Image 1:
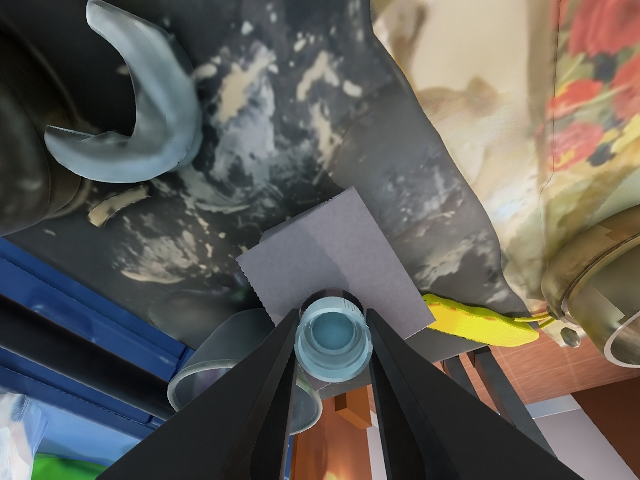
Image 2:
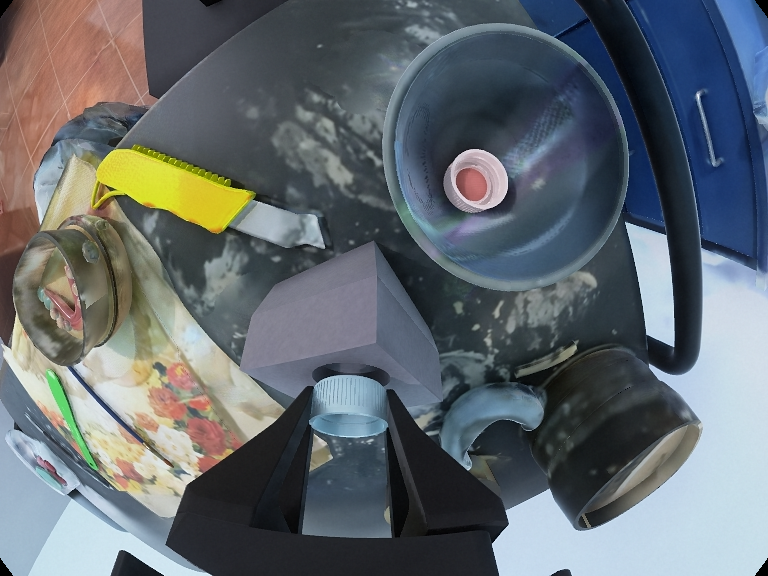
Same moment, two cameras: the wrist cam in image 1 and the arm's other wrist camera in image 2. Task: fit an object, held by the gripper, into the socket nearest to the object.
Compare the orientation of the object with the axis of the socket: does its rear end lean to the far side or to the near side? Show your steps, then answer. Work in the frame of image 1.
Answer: Leading end at (332, 327)
10 mm back along its center line: (332, 337)
If it were straight, that would be at (333, 335)
The difference has a component of 2.3 px to the far side
At about 2.36 px/mm, that's 2.3 / 2.36 = 1.0 mm
Its rear end leans asin(1.0 / 10) = 6° that way, so its leading end points to the near side
Answer: Far side
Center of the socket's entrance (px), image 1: (332, 322)
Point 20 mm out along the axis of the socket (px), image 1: (332, 339)
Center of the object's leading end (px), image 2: (349, 390)
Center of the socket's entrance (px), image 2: (350, 378)
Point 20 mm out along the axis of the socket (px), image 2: (349, 423)
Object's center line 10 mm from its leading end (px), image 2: (349, 412)
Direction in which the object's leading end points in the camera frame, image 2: [-0.02, -0.73, 0.69]
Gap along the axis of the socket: 5.4 mm
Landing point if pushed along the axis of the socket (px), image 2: (350, 378)
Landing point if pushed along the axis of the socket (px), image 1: (332, 322)

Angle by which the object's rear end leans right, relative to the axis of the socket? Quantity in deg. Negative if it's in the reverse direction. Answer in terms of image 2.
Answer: 0
